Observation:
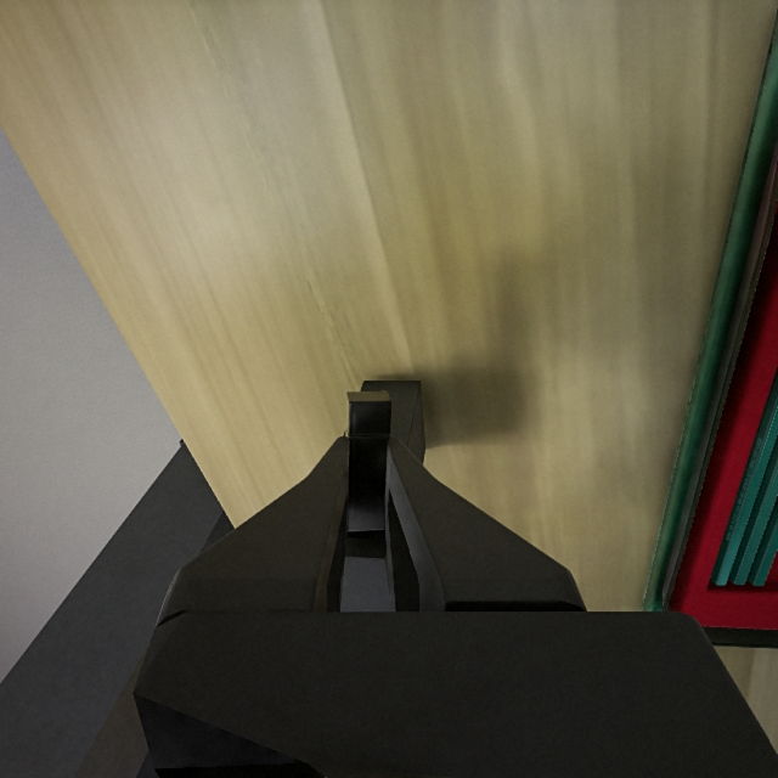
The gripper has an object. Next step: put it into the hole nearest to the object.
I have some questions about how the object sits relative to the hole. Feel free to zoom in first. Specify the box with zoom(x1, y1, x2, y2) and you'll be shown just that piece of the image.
zoom(280, 430, 480, 630)
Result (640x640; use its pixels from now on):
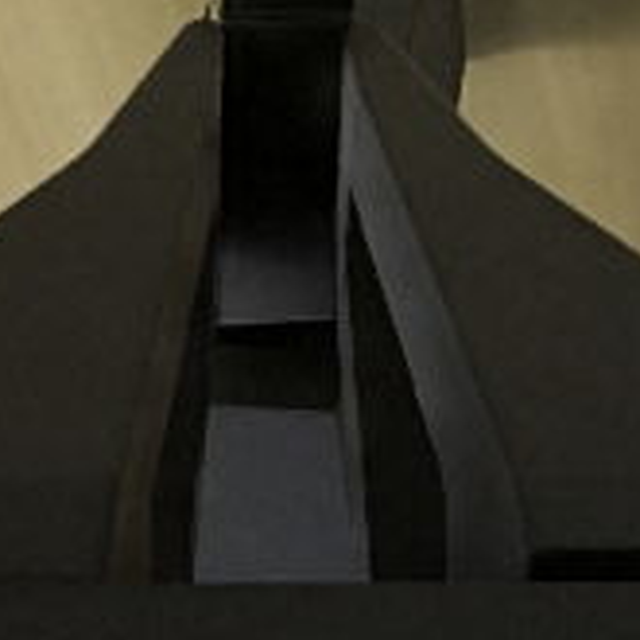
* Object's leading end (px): (272, 298)
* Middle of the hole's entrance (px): (227, 308)
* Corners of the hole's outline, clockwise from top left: (177, 270), (299, 275), (281, 348), (154, 341)
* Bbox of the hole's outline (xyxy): [154, 270, 299, 348]
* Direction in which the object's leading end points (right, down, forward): [-0.04, 0.95, 0.32]
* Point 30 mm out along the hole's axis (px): (182, 46)
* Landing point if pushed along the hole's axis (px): (277, 328)

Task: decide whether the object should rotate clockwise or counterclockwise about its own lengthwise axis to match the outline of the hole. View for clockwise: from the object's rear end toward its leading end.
Clockwise

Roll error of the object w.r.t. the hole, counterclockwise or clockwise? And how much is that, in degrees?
Counterclockwise, 18°

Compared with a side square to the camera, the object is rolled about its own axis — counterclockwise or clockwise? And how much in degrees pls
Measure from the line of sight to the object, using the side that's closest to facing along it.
Counterclockwise, 7°

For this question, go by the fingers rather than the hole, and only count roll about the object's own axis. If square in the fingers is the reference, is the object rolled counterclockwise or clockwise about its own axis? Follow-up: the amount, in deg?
Counterclockwise, 6°

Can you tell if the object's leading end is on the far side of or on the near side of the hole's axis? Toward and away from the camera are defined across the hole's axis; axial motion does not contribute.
Near side

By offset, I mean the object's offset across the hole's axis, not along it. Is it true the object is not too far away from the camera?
Yes

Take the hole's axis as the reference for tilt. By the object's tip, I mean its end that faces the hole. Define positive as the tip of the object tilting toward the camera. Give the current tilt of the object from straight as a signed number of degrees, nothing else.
11

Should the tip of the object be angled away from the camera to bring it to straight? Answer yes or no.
yes

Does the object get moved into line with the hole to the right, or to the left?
left
